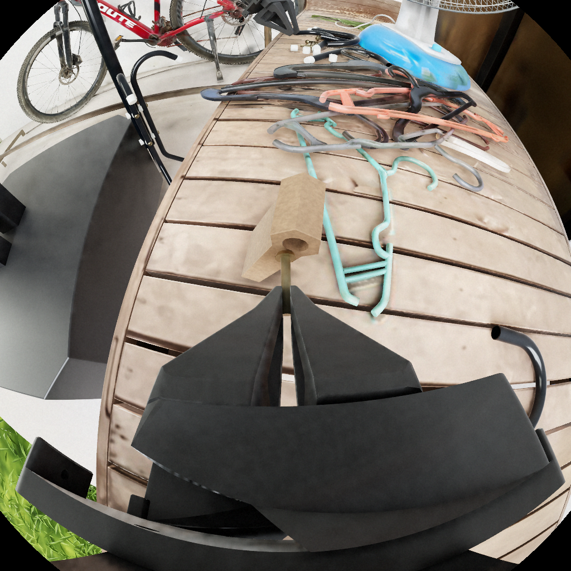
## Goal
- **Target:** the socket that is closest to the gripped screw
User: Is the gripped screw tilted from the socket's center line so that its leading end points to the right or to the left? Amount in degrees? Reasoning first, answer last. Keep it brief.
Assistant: Leading end at (285, 252)
30 mm back along its center line: (286, 312)
If it were straight, that would be at (275, 312)
The difference has a component of 10.9 px to the right
At about 2.25 px/mm, that's 10.9 / 2.25 = 4.8 mm
Its tail end leans asin(4.8 / 30) = 9° that way, so its leading end points to the left
=> Left, 9°
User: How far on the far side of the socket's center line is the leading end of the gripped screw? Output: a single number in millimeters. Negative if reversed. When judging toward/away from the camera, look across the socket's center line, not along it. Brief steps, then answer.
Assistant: Leading end at (285, 252), socket at (295, 244)
Gap along the axis ≈ 0.7 mm
Pushed straight in, it lands at (285, 251)
Its miss has a component of 8.1 px further from the camera
Scale that way ≈ 1.0 px/mm
Offset = 8.1 / 1.0 = 8.1 mm
=> +8.1
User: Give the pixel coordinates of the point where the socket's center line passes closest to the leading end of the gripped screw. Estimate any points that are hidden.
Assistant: (295, 246)
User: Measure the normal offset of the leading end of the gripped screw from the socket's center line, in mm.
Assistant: 9.1 mm
